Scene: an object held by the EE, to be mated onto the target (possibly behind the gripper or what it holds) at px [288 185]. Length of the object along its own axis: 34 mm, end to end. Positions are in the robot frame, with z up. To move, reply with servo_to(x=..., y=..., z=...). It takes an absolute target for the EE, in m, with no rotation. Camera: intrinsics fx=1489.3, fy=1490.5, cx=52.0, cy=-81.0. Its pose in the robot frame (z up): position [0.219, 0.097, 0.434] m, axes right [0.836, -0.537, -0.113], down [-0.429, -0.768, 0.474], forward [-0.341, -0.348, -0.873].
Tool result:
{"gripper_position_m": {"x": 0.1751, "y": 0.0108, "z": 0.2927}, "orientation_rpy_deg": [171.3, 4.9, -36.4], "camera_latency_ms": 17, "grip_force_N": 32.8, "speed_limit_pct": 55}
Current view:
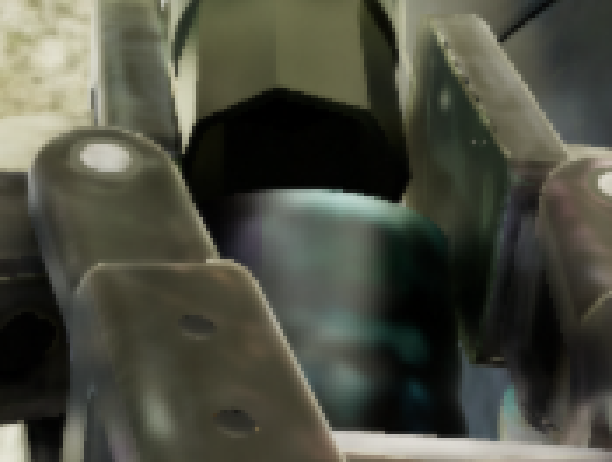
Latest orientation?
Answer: [171.3, 4.9, -36.4]
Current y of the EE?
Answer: 0.0108
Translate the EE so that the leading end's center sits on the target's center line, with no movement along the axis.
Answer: servo_to(x=0.1750, y=0.0113, z=0.2927)
